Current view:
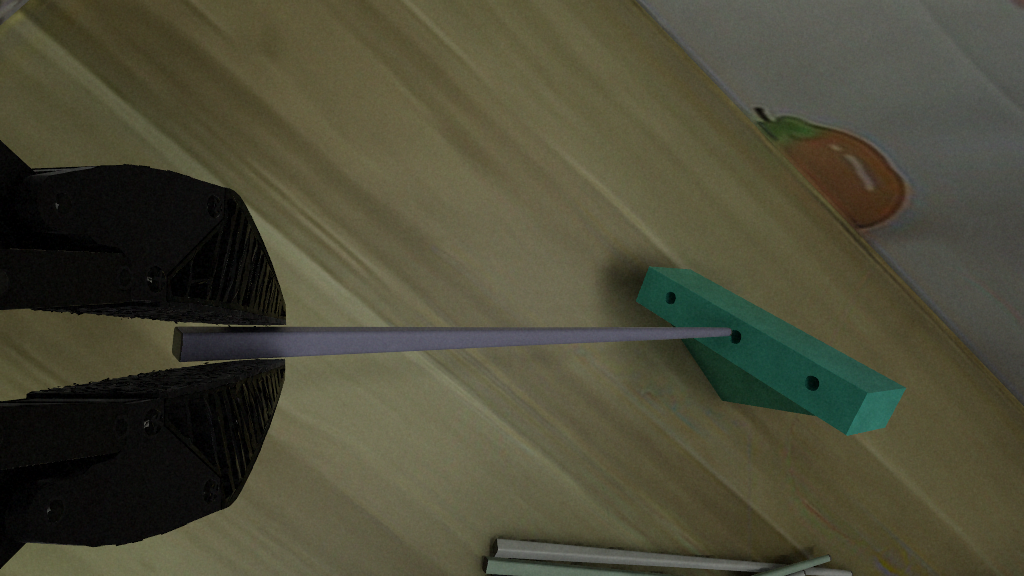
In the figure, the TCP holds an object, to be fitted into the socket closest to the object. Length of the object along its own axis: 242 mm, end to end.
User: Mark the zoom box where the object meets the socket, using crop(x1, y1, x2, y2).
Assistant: crop(660, 270, 760, 370)
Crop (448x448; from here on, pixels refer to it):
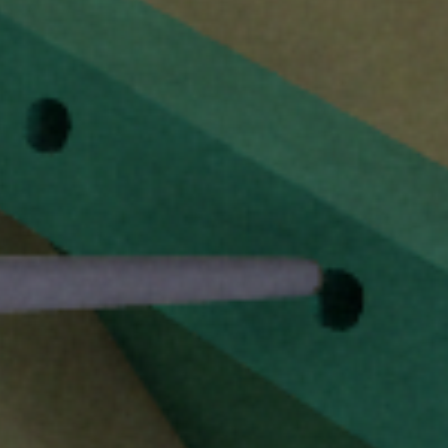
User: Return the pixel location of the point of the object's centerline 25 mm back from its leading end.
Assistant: (164, 280)
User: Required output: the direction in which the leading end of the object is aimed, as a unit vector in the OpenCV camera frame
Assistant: [0.76, 0.03, 0.64]
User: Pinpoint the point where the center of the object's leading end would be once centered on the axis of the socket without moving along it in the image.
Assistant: (294, 301)
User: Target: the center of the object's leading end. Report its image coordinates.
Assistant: (308, 277)
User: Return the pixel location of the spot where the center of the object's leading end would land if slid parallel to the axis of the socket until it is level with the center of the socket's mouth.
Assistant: (350, 276)
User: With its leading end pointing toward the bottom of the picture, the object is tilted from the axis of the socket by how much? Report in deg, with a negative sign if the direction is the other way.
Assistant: 0
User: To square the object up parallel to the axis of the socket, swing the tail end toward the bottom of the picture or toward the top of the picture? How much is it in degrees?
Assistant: 0 deg
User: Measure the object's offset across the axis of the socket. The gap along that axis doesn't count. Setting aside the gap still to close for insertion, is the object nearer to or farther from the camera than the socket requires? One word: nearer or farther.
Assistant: nearer
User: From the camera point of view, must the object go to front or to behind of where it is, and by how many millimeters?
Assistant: To behind, 2 mm
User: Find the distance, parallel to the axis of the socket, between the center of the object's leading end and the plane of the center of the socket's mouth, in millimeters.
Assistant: 8 mm
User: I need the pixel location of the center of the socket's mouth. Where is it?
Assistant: (336, 300)
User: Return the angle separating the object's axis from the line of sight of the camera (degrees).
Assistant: 33
